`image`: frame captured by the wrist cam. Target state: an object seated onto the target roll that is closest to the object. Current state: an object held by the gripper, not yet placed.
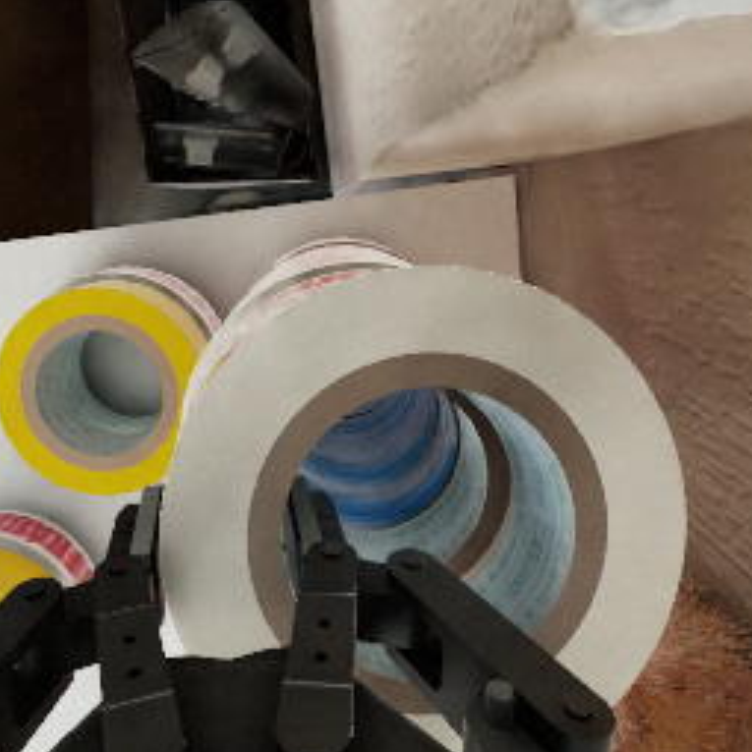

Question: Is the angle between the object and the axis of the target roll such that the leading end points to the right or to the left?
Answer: left
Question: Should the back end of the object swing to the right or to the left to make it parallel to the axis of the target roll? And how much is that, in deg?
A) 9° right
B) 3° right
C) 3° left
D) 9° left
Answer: D
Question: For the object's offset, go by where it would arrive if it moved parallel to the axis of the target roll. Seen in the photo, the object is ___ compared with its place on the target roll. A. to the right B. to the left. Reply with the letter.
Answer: A
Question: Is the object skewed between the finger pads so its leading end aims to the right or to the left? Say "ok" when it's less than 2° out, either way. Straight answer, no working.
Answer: ok
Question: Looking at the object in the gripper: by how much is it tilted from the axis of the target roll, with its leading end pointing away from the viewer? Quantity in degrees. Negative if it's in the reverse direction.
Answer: 6
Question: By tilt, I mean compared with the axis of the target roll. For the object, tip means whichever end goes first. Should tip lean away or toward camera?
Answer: toward
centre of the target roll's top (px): (372, 481)
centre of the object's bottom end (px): (393, 494)
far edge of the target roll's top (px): (418, 658)
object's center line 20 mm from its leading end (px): (410, 513)
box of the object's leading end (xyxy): [171, 272, 605, 709]
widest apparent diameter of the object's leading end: 442 px
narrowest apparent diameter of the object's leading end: 427 px
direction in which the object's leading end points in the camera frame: [-0.07, -0.05, 1.00]
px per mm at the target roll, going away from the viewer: 2.7
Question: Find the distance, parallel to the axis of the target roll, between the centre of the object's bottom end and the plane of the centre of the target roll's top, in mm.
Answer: Hard to tell from this far: probably 2 to 28 mm. A closer look would settle it.
